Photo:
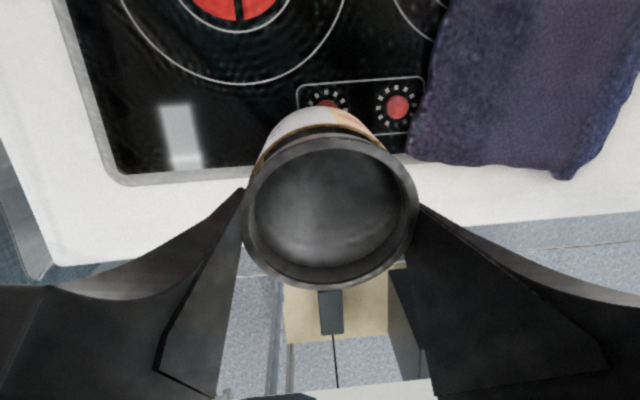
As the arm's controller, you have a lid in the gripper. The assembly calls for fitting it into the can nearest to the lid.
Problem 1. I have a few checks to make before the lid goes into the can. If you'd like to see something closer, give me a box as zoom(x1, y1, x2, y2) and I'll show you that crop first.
zoom(130, 10, 440, 320)
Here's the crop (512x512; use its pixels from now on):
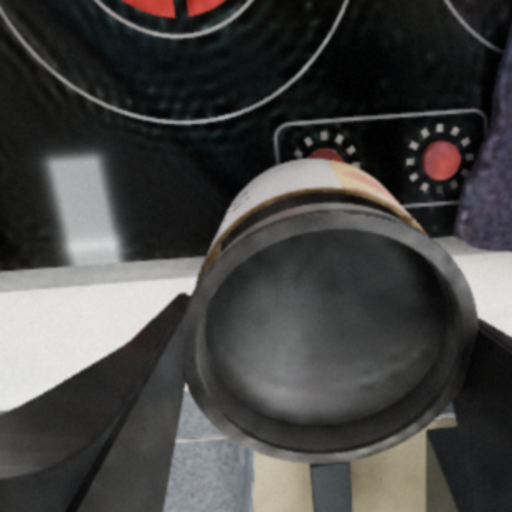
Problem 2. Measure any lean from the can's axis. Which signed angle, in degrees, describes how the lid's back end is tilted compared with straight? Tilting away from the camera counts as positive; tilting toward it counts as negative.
+7°
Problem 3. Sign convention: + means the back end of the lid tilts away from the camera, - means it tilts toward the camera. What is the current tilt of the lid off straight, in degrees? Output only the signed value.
+7
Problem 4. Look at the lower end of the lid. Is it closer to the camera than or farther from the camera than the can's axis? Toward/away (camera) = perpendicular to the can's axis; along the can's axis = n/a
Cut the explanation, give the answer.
closer
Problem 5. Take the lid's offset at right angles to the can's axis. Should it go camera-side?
No.
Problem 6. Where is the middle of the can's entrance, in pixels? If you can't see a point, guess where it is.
(323, 316)
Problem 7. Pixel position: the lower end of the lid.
(325, 324)
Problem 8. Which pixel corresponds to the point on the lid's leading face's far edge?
(343, 421)
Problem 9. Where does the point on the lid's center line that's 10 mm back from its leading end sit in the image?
(330, 347)
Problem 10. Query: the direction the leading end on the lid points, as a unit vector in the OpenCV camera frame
[-0.09, -0.50, 0.86]
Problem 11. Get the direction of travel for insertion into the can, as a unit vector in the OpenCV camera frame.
[-0.06, -0.39, 0.92]
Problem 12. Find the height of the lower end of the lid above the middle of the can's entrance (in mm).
7.1 mm
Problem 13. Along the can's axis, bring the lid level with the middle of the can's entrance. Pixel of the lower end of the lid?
(323, 313)
